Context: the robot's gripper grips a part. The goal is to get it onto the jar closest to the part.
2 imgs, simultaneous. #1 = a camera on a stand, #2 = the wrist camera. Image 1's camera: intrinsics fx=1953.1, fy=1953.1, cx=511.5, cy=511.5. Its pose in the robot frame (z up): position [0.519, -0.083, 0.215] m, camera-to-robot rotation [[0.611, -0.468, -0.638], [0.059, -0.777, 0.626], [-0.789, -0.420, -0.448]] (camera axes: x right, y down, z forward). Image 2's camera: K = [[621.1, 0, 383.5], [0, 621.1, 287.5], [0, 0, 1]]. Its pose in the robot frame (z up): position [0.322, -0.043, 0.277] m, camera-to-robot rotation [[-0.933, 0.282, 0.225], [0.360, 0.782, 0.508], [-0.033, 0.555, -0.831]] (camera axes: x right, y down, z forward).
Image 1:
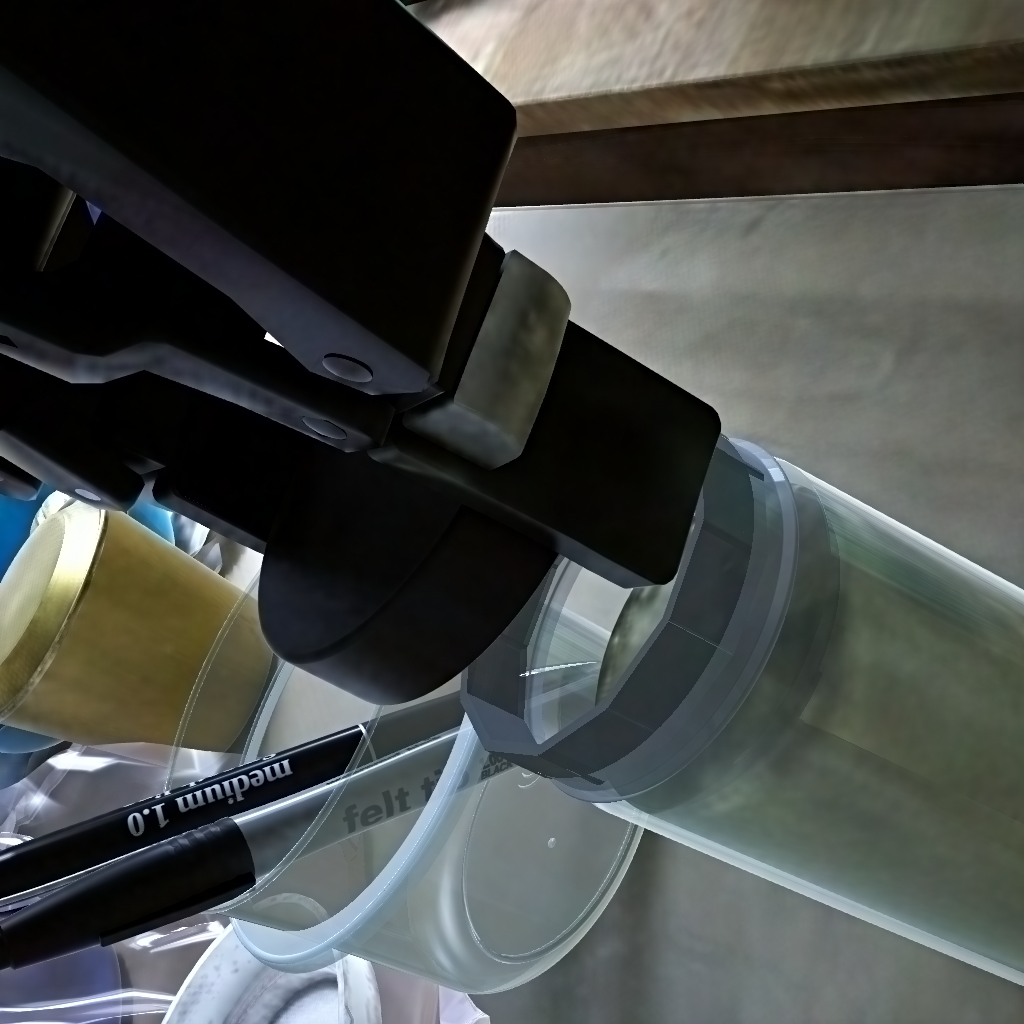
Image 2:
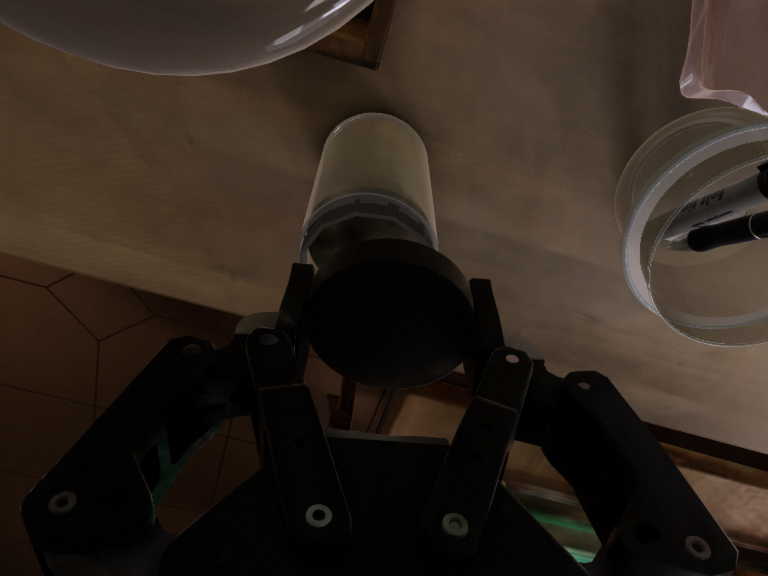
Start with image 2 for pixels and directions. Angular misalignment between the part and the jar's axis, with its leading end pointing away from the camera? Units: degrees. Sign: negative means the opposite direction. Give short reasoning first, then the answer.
If it were straight, the part would be seen about 35° from end-on
It's seen about 38° from end-on
Its rear end leans 38 - 35 = 3° away from the camera, so its leading end points towards the camera
Answer: -3

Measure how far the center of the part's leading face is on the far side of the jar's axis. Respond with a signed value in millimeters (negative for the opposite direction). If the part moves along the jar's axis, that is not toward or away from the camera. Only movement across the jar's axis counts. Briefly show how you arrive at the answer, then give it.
Image 2: leading end at (390, 305), jar at (366, 274)
Image 1: leading end at (470, 513), jar at (575, 574)
Let g be the gap along the axis, d the offset away from image 2's camera, and s the offset to the right in image 2
s ≈ 8.6 mm
In image 2 it looks 8.9 mm out along the axis: 0.54 g + 0.84 d - 0.03 s = 8.9
In image 1 it looks 14.5 mm out along the axis: 0.87 g + 0.16 d + 0.46 s = 14.5
Solving: g = 11.5 mm, d = 3.5 mm
Answer: +3.5

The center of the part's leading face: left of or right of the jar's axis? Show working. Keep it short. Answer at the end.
Leading end at (390, 305), jar at (366, 274)
Gap along the axis ≈ 11.4 mm
Pushed straight on, it lands at (391, 285)
Its miss has a component of 25.7 px right
Scale that way ≈ 3.0 px/mm
Offset = 25.7 / 3.0 = 8.6 mm
Answer: right
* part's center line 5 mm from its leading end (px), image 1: (437, 493)
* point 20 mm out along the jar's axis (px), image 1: (438, 502)
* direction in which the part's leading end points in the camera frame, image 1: [0.78, 0.46, 0.43]
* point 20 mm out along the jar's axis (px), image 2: (363, 309)
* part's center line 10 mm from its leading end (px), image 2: (390, 325)
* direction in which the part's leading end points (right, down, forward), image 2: [0.03, -0.59, 0.80]
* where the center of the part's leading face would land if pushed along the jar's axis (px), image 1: (544, 552)

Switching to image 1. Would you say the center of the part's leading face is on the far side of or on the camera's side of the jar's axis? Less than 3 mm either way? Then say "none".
far side

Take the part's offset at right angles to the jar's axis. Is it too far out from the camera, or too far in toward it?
Too far out from the camera, 9.3 mm.
